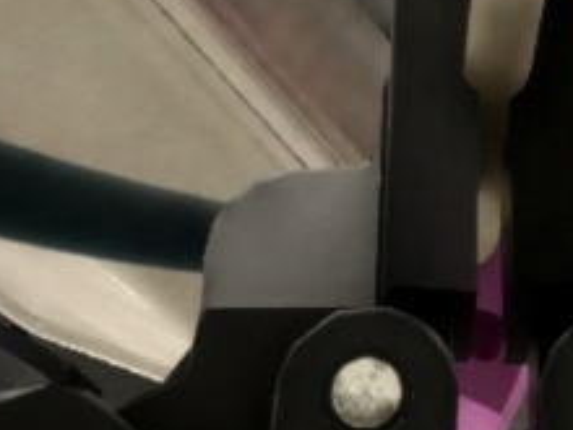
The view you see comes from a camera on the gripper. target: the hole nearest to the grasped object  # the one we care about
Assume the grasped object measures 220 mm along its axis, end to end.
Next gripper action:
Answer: Move the grasped object 2.8 mm right and 2.6 mm toward the camera. Then guide it straight in.

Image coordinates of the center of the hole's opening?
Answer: (482, 334)

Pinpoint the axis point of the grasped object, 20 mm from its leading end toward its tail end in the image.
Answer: (482, 167)

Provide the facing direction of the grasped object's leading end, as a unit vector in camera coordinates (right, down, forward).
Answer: [-0.10, 0.47, 0.88]

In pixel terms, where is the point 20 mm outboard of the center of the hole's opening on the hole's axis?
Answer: (494, 279)

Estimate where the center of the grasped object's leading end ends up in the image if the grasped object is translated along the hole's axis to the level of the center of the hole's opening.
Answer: (460, 307)

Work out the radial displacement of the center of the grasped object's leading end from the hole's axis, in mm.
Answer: 3.8
